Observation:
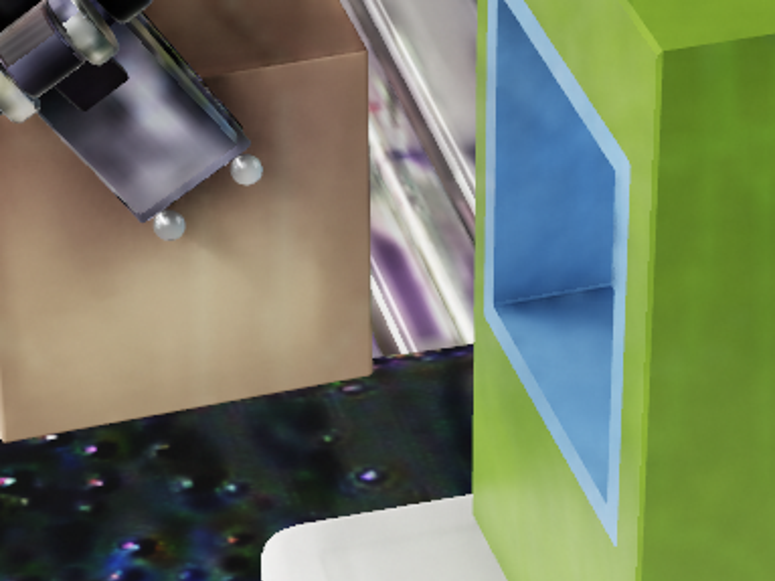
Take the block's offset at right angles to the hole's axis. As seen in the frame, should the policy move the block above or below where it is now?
Below
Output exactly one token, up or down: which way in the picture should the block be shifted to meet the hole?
down
